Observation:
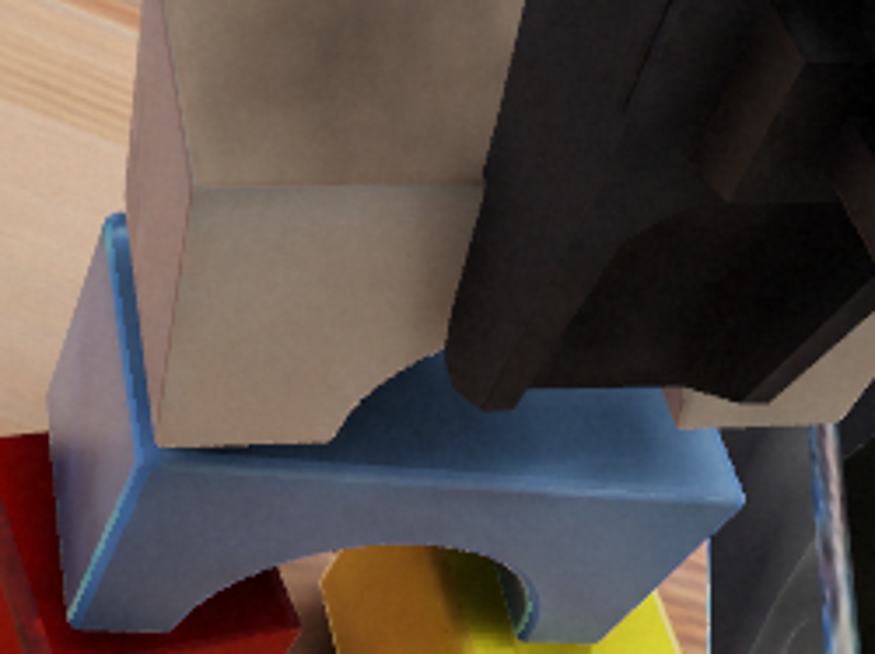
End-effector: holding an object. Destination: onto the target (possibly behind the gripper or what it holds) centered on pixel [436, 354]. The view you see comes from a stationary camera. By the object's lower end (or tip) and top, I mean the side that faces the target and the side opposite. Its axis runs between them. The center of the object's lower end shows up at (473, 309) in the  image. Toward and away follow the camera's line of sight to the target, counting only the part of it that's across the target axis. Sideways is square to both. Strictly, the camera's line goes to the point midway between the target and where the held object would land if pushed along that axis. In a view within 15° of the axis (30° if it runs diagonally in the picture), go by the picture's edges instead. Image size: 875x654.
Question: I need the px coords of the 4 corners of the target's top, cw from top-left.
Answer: (109, 205), (662, 275), (756, 500), (142, 458)
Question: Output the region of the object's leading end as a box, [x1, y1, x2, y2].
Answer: [122, 193, 842, 451]
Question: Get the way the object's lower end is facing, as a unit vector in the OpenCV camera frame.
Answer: [-0.11, 0.59, 0.80]
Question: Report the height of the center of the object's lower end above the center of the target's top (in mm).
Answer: 6.8 mm
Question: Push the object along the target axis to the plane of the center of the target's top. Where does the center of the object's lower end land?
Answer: (442, 356)
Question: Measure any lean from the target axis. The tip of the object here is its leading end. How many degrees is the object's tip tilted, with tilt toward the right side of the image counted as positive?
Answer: 9°
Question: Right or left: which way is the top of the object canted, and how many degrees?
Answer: Left, 9 degrees
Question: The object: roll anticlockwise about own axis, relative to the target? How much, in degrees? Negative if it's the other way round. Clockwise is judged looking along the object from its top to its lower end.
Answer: -1
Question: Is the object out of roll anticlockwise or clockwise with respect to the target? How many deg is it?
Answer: Clockwise, 1°
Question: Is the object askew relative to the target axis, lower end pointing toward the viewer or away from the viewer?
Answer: Away
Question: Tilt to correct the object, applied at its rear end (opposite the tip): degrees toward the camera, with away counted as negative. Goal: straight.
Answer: -6°
